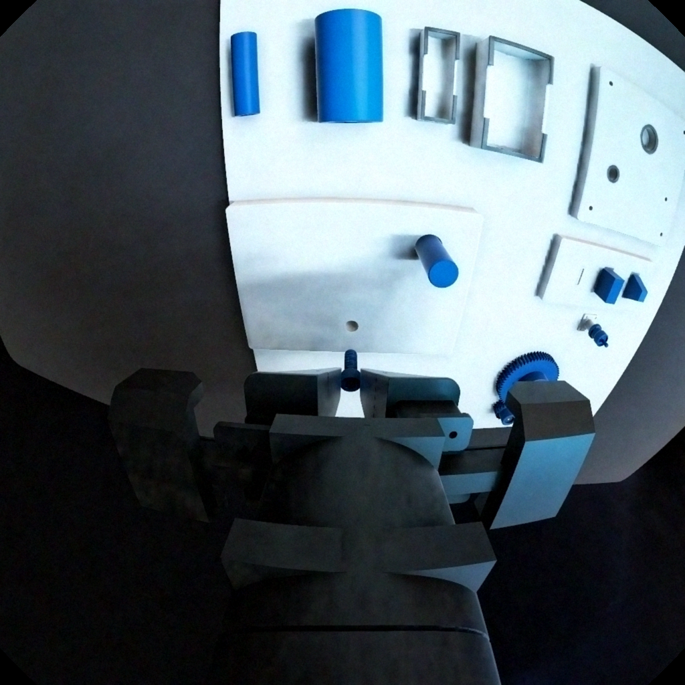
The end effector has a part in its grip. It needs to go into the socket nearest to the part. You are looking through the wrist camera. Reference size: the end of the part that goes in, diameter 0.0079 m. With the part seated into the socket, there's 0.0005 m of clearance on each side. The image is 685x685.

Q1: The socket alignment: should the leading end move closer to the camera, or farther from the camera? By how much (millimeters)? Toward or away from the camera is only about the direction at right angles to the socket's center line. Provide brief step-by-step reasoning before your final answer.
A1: Leading end at (350, 354), socket at (351, 326)
Gap along the axis ≈ 18.4 mm
Pushed straight in, it lands at (351, 336)
Its miss has a component of 10.4 px farther from the camera
Scale that way ≈ 1.19 px/mm
Offset = 10.4 / 1.19 = 8.7 mm
So: 8.7 mm closer
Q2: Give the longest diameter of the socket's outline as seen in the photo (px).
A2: 13
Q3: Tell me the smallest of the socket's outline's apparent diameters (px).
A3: 11
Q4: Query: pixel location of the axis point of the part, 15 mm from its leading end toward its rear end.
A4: (350, 369)
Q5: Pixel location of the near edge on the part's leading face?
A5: (350, 349)
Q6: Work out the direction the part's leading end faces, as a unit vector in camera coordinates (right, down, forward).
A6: [0.03, -0.61, 0.80]
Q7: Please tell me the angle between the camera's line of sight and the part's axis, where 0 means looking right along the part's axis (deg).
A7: 39
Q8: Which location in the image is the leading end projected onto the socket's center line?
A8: (351, 343)
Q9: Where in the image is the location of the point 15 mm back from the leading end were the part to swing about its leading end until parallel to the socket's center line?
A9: (350, 370)
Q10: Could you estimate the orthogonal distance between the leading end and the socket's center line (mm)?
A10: 8.8
